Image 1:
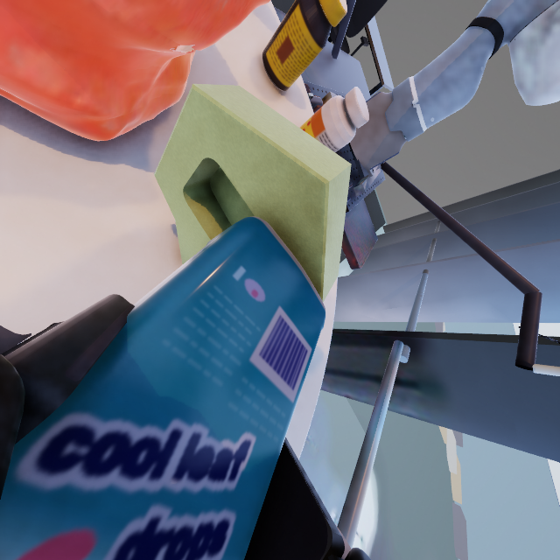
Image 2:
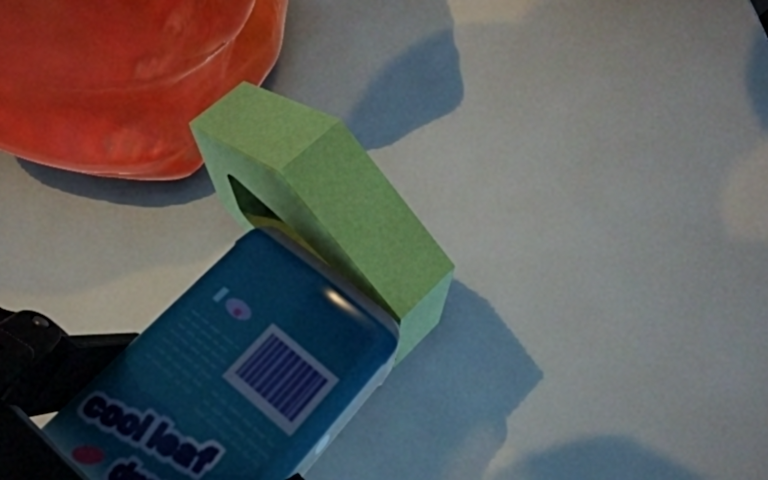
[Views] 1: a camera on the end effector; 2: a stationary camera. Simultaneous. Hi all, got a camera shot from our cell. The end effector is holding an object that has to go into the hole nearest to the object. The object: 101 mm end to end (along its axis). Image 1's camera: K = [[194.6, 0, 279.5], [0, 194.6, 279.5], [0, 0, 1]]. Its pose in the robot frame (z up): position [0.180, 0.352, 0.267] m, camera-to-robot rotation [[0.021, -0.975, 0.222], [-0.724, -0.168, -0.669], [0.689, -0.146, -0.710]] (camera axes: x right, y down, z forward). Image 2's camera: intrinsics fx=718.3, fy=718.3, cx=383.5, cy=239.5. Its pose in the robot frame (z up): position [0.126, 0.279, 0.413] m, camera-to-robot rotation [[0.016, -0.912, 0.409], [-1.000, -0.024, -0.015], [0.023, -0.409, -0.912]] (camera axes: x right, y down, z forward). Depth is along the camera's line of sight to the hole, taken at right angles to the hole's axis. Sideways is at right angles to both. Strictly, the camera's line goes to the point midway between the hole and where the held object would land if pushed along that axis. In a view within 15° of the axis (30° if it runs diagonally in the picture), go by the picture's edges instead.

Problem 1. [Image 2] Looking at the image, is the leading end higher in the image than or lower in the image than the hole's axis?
lower

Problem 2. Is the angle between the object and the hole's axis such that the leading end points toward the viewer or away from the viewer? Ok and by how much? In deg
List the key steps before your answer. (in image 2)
If it were straight, the object would be seen about 78° from end-on
It's seen about 72° from end-on
Its tail end leans 78 - 72 = 6° toward the viewer, so its leading end points away from the viewer
=> 6° away

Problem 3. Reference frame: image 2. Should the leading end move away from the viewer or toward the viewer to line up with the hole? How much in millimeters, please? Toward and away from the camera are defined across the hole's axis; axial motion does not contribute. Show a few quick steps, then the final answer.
Image 2: leading end at [333, 287], hole at [295, 252]
Image 1: leading end at [276, 272], hole at [234, 237]
Let g be the gap along the axis, d the offset away from image 2's camera, and s the offset downward in image 2
s ≈ 17.1 mm
In image 2 it looks -1.3 mm out along the axis: 0.98 g + 0.21 d - 0.01 s = -1.3
In image 1 it looks -6.2 mm out along the axis: 0.8 g + 0.56 d + 0.22 s = -6.2
Solving: g = 3.8 mm, d = -23.3 mm
=> 23.3 mm away
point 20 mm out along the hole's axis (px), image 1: [204, 257]
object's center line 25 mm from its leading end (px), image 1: [249, 312]
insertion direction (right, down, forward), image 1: [0.51, -0.59, 0.62]
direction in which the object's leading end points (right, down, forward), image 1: [0.41, -0.65, 0.64]
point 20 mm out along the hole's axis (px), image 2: [252, 290]
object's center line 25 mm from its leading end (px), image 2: [279, 346]
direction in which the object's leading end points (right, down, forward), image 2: [0.63, -0.67, 0.40]
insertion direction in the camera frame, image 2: [0.70, -0.65, 0.31]
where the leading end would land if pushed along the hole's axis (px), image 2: [342, 280]
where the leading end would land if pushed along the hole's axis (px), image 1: [280, 268]

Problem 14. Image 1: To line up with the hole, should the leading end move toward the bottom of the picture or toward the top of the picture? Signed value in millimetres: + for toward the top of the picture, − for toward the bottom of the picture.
26.5
